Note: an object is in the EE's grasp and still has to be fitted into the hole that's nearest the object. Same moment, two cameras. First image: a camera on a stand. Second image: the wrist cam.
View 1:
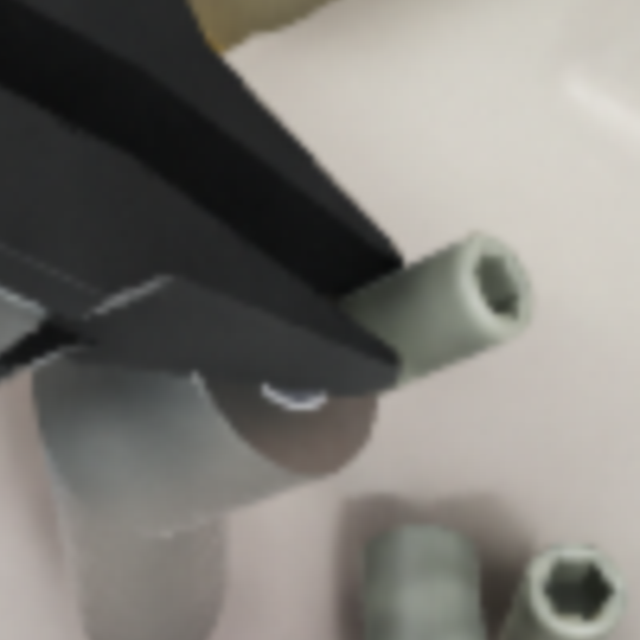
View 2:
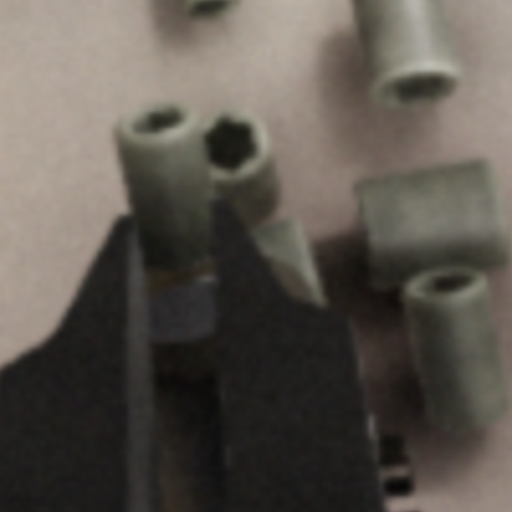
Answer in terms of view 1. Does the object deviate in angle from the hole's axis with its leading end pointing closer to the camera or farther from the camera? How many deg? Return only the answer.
Farther, 2°

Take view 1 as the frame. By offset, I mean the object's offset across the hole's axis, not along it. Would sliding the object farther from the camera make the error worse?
Yes

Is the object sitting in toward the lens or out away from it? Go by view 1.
out

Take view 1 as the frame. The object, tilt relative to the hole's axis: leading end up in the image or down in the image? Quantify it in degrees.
Down, 1°

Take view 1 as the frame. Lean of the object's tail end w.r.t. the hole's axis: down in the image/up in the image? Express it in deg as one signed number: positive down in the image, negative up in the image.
-1
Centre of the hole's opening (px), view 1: [285, 341]
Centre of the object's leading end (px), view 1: [362, 347]
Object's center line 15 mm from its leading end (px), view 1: [486, 289]
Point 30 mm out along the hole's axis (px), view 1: [553, 217]
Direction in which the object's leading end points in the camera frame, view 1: [-0.64, 0.29, 0.71]
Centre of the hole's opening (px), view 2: [193, 309]
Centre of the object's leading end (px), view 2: [182, 250]
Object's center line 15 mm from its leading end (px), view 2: [158, 132]
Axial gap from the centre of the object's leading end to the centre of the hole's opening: 0.005 m
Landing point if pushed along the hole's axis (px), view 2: [190, 286]
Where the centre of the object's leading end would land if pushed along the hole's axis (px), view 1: [326, 363]
